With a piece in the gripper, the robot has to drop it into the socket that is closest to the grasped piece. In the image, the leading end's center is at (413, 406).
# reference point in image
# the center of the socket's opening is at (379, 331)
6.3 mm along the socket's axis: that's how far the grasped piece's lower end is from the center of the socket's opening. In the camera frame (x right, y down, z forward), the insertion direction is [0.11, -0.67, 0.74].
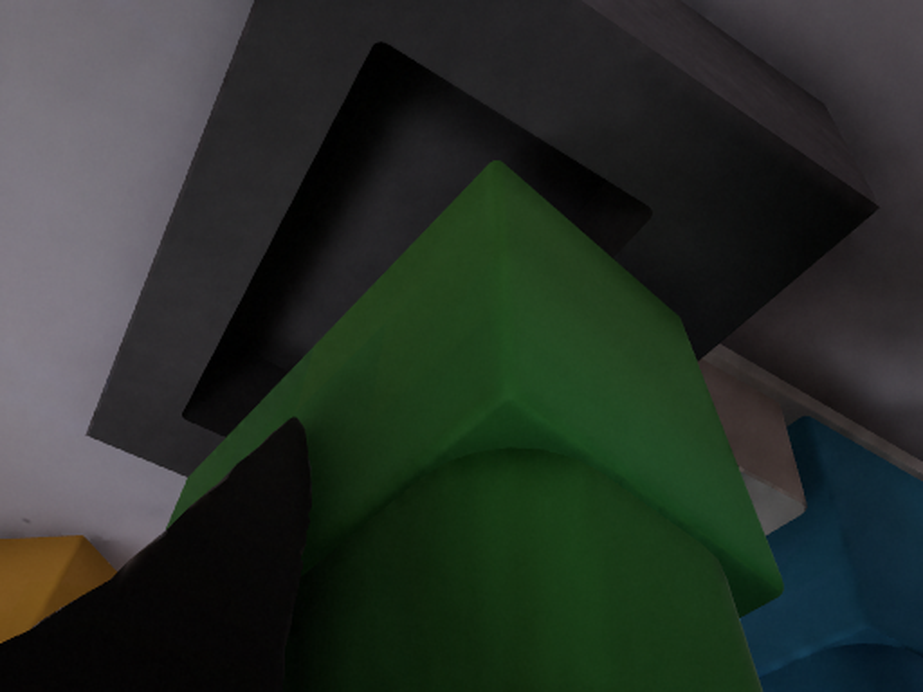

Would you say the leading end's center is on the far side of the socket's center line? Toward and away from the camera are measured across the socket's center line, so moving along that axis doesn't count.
Yes

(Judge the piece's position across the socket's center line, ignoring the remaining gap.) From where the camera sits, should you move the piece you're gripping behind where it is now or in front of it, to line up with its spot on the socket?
In front

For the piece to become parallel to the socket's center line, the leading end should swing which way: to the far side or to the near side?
Near side

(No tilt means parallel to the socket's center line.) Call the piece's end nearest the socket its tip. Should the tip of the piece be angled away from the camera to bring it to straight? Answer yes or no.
no

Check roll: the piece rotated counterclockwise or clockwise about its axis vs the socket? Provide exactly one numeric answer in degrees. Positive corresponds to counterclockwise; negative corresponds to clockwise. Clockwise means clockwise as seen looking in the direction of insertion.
-11

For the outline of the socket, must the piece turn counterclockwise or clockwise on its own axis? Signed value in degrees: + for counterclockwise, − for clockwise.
11

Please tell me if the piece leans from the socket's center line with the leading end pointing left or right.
Left

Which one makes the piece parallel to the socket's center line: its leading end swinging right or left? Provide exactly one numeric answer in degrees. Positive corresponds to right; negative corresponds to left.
4

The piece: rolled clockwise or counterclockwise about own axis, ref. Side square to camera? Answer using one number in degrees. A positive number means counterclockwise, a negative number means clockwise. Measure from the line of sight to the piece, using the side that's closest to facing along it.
-35
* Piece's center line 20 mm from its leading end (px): (401, 530)
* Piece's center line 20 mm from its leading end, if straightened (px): (384, 543)
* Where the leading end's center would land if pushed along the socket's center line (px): (420, 371)
